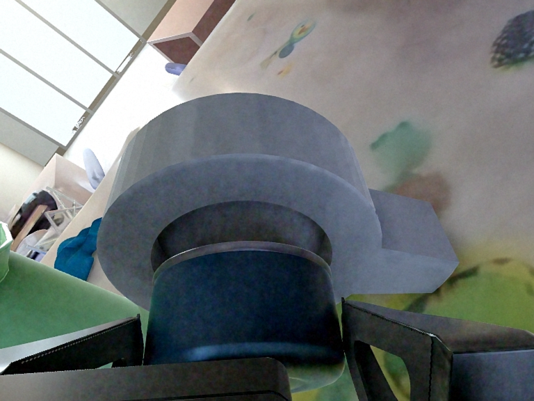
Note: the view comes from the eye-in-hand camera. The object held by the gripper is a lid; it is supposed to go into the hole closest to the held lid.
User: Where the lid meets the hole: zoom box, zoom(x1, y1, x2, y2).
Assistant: zoom(100, 71, 430, 401)
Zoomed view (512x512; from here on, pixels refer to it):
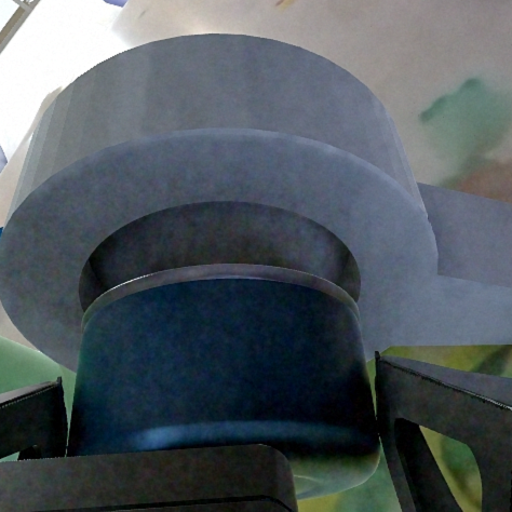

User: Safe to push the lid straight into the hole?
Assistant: No. Tilt the lid's tail end 12 degrees toward the viewer, pivoting on its leading end. Then slide it straight in.

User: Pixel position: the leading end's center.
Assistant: (222, 324)

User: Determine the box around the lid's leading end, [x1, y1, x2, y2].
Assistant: [83, 261, 358, 368]

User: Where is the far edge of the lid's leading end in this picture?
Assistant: (223, 368)

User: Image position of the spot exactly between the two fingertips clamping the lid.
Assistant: (220, 394)

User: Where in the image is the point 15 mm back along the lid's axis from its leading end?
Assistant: (223, 381)

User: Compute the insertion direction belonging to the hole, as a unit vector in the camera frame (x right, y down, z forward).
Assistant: [-0.06, -0.71, 0.71]

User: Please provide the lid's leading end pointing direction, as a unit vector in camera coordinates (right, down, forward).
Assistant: [-0.05, -0.84, 0.55]

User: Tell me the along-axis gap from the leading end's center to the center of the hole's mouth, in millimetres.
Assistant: 8.5
